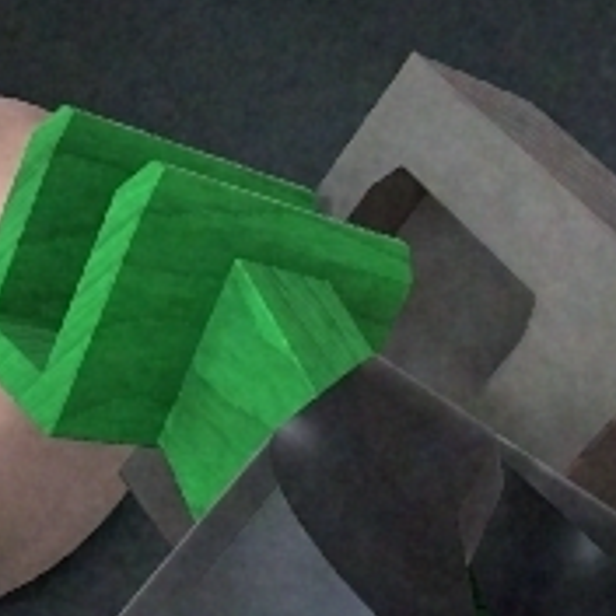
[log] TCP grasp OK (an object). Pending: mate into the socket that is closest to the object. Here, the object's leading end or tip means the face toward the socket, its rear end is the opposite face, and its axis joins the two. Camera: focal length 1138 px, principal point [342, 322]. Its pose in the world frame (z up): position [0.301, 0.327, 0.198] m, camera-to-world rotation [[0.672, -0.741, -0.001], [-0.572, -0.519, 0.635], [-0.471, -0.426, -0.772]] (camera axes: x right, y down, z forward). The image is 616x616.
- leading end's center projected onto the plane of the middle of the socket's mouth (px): [336, 323]
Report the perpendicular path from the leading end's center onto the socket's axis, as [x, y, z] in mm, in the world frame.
[3.3, -7.0, -0.1]
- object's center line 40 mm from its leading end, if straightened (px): [77, 310]
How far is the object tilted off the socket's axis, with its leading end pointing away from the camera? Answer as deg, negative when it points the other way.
-8
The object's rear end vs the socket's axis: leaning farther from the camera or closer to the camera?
farther
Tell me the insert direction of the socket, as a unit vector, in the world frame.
[0.36, 0.18, -0.91]
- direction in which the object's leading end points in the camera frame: [0.67, 0.16, 0.72]
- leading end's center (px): [318, 322]
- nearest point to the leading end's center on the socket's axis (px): [368, 332]
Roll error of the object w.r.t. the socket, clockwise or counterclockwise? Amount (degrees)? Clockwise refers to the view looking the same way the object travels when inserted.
counterclockwise, 16 degrees
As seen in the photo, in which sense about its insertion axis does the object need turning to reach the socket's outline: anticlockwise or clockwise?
clockwise
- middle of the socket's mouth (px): [385, 332]
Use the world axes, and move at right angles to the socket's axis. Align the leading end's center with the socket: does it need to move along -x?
no
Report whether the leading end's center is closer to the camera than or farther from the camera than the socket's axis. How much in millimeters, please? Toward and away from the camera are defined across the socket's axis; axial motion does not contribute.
farther, 7.7 mm
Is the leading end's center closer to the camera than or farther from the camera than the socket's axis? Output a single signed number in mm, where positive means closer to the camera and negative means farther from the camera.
-7.7
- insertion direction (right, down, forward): [0.57, 0.03, 0.82]
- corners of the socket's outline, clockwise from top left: [392, 155], [548, 307], [378, 510], [249, 353]
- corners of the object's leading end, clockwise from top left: [307, 188], [426, 255], [330, 465], [224, 380]
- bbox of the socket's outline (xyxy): [249, 155, 548, 510]
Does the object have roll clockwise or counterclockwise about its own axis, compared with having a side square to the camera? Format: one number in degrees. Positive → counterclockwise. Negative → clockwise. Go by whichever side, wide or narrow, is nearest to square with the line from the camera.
-16
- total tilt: 11 degrees
